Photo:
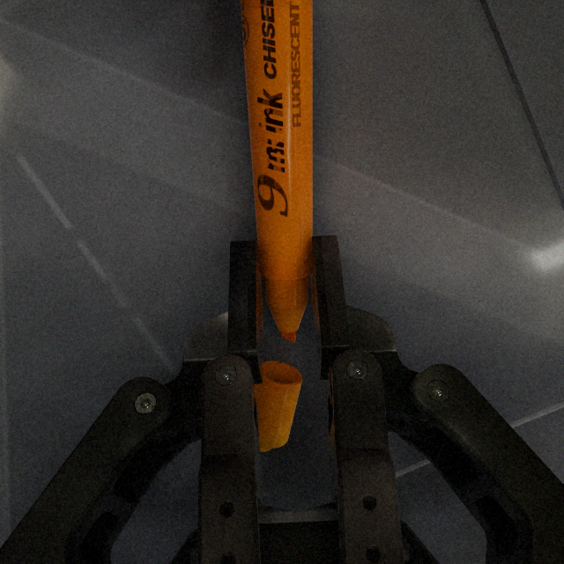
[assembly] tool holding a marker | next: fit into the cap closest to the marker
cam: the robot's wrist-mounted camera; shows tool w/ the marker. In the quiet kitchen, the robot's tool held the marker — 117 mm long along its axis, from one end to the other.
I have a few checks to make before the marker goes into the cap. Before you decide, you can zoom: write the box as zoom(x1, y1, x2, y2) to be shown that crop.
zoom(220, 260, 390, 430)
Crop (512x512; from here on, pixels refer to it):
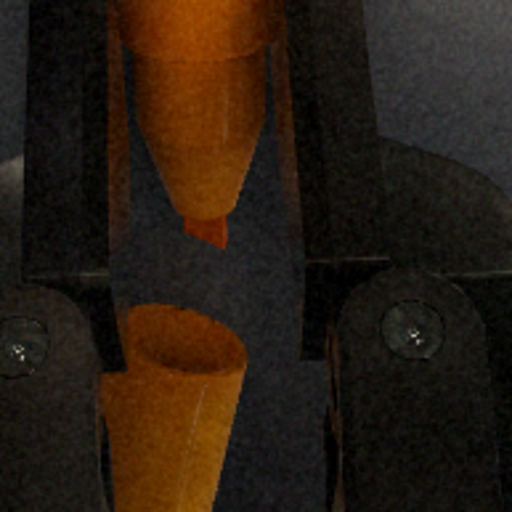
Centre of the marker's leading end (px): (210, 244)
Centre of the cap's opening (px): (180, 339)
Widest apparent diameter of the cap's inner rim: 119 px
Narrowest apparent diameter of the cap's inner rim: 58 px
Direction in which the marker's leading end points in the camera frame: [0.04, 0.91, 0.41]
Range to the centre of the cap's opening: 16.7 cm
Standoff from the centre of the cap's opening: 11.6 mm
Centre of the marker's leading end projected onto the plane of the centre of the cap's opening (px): (185, 333)
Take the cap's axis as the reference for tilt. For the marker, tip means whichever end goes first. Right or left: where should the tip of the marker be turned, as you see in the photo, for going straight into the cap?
left
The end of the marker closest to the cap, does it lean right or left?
It leans right.
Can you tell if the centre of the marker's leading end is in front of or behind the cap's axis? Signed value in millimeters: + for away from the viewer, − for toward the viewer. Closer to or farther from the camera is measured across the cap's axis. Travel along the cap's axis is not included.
1.8
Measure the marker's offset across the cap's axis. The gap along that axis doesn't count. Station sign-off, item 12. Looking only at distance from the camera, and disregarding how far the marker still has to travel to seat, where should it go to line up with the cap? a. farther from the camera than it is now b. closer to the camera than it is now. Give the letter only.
b
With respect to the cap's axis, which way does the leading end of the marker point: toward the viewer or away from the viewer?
Away
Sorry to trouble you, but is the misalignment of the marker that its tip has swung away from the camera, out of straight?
Yes
